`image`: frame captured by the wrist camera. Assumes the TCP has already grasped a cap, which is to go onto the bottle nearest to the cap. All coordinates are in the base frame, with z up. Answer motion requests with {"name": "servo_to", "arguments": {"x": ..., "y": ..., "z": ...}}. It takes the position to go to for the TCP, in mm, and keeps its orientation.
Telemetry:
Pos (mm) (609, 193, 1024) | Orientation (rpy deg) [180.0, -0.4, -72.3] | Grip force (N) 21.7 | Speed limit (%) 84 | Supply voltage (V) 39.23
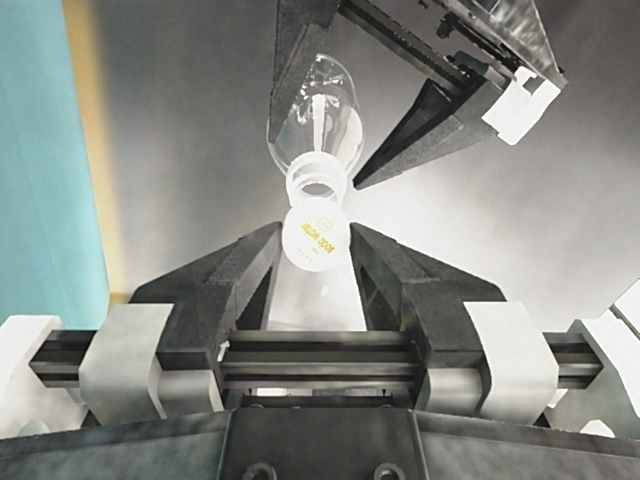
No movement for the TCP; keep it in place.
{"name": "servo_to", "arguments": {"x": 609, "y": 193, "z": 1024}}
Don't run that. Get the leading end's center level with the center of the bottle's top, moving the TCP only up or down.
{"name": "servo_to", "arguments": {"x": 609, "y": 193, "z": 1013}}
